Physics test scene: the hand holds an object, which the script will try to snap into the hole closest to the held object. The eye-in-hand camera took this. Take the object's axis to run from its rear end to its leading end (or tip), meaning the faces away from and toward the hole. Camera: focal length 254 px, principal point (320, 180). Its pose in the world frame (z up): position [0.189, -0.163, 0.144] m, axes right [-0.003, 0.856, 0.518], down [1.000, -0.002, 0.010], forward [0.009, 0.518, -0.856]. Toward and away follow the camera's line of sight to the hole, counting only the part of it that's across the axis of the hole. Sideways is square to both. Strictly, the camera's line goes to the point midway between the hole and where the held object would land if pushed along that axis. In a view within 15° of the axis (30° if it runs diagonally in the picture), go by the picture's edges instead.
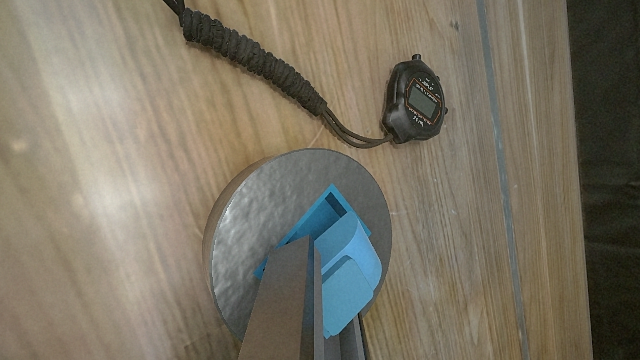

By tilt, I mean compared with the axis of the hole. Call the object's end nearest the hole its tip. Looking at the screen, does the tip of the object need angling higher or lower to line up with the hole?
Lower
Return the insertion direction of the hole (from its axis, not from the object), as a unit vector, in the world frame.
[0.00, 0.00, -1.00]
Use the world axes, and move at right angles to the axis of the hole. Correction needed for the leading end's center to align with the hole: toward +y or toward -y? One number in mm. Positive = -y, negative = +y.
1
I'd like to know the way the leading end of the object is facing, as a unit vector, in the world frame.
[-0.15, 0.04, -0.99]
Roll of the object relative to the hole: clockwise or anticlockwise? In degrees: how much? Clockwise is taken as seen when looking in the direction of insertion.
Clockwise, 7°
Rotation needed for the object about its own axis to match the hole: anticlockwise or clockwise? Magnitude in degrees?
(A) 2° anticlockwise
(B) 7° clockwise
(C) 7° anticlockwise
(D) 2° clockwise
C
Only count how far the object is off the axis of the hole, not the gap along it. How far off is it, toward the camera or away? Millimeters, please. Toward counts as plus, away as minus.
-3 mm
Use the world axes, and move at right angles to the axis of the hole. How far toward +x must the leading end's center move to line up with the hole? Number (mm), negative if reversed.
-4
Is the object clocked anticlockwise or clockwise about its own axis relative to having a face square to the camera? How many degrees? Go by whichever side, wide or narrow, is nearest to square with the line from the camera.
Clockwise, 12°
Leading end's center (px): (329, 261)
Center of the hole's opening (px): (320, 250)
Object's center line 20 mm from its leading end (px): (351, 280)
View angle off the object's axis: 41°
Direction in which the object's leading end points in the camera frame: [-0.48, -0.16, 0.86]
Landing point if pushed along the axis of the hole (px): (321, 257)
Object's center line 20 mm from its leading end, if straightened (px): (353, 273)
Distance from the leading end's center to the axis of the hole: 4 mm
